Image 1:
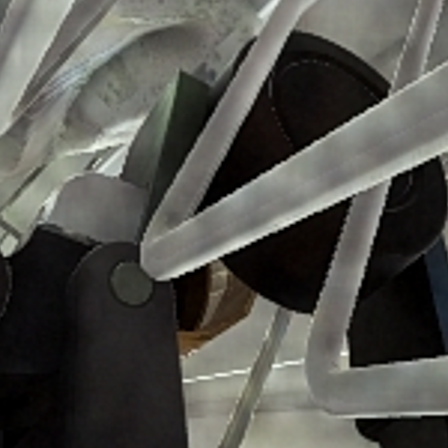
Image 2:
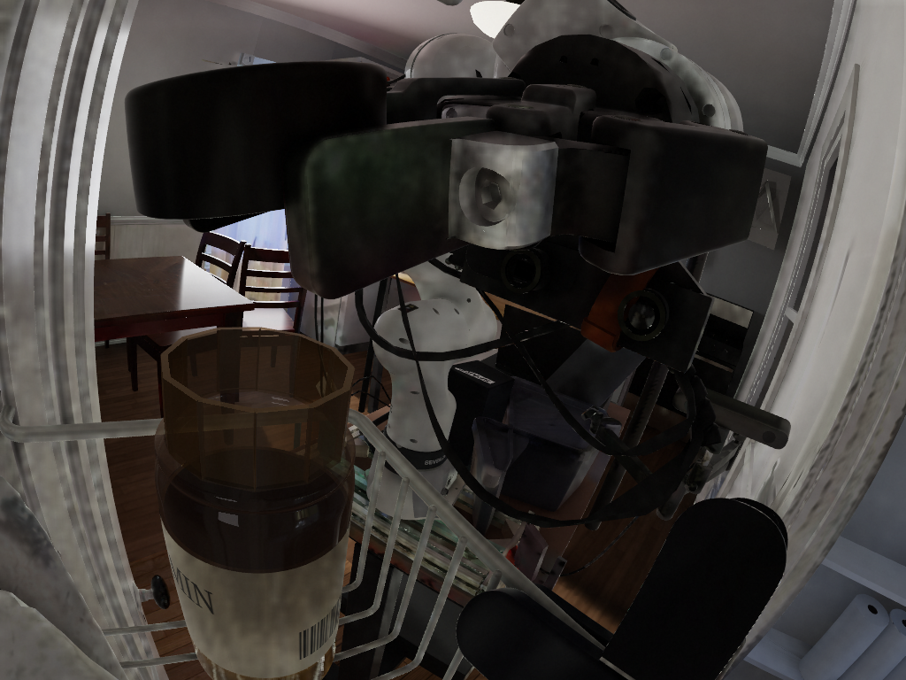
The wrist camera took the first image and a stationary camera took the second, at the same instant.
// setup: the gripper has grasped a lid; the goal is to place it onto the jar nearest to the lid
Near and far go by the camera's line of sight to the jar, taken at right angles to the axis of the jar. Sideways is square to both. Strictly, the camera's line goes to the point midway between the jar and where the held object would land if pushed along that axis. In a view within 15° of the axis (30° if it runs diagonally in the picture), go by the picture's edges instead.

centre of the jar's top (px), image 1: [190, 238]
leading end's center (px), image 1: [284, 188]
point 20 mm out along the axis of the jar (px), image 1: [234, 213]
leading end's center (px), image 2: [260, 183]
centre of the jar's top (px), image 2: [258, 361]
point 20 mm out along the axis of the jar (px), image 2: [268, 258]
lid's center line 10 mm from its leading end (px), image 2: [257, 127]
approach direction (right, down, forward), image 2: [-0.22, 0.93, 0.31]
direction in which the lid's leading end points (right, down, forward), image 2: [-0.04, 0.86, 0.51]
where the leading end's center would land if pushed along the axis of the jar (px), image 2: [242, 357]
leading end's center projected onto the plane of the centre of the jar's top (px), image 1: [204, 233]
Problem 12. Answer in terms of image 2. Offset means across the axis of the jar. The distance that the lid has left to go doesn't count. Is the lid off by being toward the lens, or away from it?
Away from the lens, 1.4 mm.
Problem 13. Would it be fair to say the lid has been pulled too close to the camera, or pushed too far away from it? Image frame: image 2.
pushed
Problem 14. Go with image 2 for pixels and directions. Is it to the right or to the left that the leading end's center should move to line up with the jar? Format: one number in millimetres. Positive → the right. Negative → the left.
3.3
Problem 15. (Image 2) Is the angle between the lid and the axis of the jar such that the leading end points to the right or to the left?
right
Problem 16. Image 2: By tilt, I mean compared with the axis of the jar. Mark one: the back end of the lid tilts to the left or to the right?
left
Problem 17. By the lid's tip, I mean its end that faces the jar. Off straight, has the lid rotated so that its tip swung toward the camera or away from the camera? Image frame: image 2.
Away from the camera
